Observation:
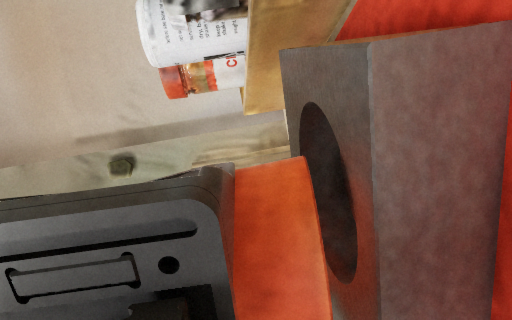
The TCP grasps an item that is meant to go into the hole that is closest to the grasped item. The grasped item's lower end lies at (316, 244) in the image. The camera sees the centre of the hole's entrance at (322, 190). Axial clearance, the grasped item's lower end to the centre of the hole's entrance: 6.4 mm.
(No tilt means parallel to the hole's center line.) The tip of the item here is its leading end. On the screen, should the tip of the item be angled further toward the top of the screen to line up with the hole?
Yes
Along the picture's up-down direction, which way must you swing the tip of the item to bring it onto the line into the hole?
Upward
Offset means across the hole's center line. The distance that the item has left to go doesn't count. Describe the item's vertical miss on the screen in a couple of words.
Too far down
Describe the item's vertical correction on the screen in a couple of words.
Move it up
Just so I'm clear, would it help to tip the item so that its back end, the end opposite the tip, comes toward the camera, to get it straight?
Yes
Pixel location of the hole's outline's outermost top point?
(303, 107)
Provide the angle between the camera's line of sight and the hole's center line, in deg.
77°
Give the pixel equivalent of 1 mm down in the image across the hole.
2.4
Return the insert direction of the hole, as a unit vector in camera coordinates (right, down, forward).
[0.98, -0.17, 0.06]
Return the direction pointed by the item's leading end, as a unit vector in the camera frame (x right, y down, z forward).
[0.99, -0.14, -0.09]
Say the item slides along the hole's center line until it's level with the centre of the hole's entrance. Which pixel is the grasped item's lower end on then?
(332, 241)
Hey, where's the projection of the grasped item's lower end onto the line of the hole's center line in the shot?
(307, 193)
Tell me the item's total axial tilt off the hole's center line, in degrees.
9°
